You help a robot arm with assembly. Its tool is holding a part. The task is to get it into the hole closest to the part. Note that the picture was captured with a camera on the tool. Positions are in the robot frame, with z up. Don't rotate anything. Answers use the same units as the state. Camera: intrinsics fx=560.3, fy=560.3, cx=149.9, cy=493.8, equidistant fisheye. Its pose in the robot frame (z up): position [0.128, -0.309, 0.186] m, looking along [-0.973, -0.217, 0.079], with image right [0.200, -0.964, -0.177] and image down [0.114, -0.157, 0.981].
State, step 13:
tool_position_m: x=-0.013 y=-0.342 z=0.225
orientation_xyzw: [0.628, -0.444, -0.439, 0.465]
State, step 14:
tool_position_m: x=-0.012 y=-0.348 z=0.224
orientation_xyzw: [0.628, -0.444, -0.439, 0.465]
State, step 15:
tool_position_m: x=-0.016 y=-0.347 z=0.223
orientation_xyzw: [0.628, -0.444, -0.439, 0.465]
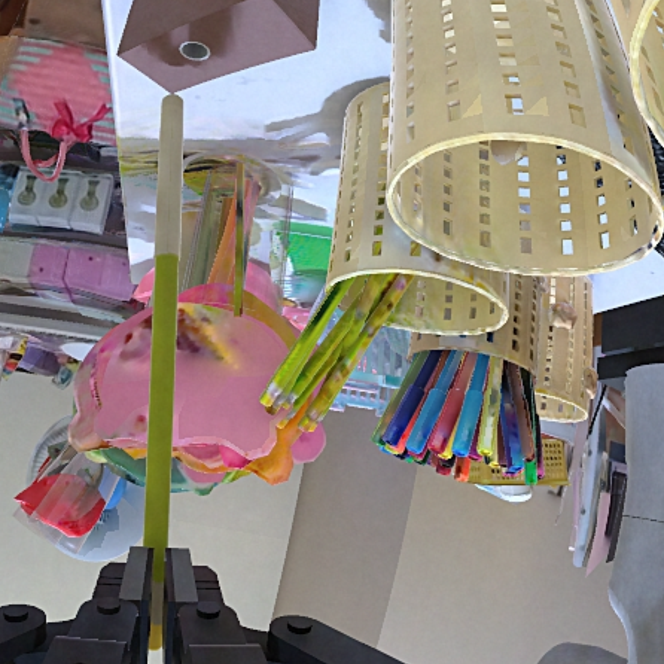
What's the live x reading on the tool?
-0.016 m

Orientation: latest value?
[0.628, -0.444, -0.439, 0.465]

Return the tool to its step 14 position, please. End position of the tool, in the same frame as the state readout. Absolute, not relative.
x=-0.012 y=-0.348 z=0.224

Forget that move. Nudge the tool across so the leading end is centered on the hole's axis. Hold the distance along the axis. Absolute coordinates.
x=-0.009 y=-0.350 z=0.223
